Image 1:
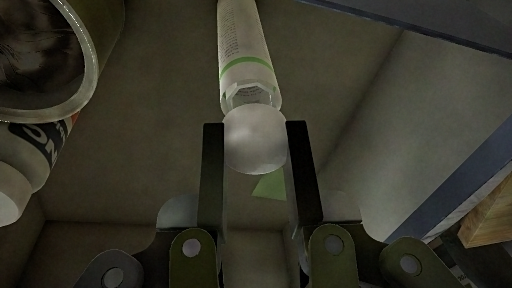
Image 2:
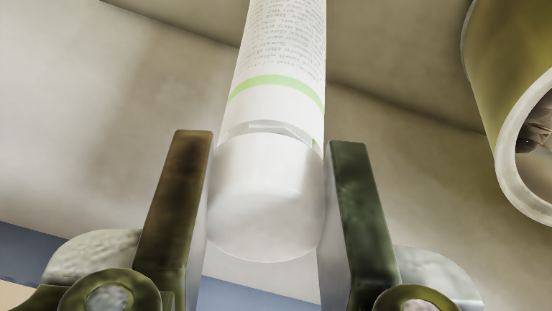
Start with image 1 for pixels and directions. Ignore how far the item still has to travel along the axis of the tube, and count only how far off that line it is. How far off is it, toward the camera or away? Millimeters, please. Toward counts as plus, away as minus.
-4 mm
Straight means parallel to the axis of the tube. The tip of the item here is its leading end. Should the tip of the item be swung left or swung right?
It should be swung left.
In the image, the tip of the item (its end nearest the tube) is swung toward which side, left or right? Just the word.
right
